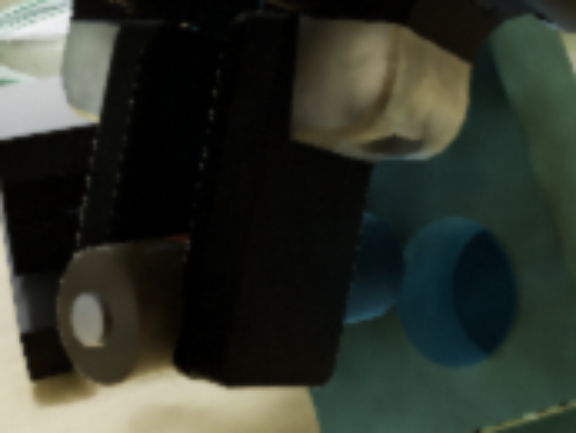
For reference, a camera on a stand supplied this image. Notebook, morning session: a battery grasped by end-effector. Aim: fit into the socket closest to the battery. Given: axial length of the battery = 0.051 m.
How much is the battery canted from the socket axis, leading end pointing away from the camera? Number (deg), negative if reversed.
-1.1
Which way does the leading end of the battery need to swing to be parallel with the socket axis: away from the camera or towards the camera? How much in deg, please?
Away, 1.1°
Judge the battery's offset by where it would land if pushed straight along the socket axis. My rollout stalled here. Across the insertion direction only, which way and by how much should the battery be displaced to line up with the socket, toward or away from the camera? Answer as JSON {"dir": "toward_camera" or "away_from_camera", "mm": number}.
{"dir": "toward_camera", "mm": 12.8}
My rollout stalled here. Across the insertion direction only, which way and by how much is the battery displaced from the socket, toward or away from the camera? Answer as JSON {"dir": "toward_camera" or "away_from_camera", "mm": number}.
{"dir": "away_from_camera", "mm": 12.8}
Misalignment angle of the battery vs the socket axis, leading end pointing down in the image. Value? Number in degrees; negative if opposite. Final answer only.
-3.8
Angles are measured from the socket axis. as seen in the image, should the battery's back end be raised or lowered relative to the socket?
it should be raised.
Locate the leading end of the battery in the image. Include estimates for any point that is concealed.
(368, 264)
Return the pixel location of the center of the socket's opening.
(453, 292)
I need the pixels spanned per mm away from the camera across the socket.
6.7
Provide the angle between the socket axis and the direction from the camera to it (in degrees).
29.5°
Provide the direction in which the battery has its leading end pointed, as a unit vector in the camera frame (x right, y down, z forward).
[0.63, -0.20, 0.75]
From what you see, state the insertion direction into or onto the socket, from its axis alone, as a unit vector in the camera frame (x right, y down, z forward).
[0.62, -0.13, 0.78]
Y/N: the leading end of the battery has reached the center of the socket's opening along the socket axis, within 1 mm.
Yes
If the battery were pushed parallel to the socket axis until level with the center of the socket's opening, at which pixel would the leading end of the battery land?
(370, 264)
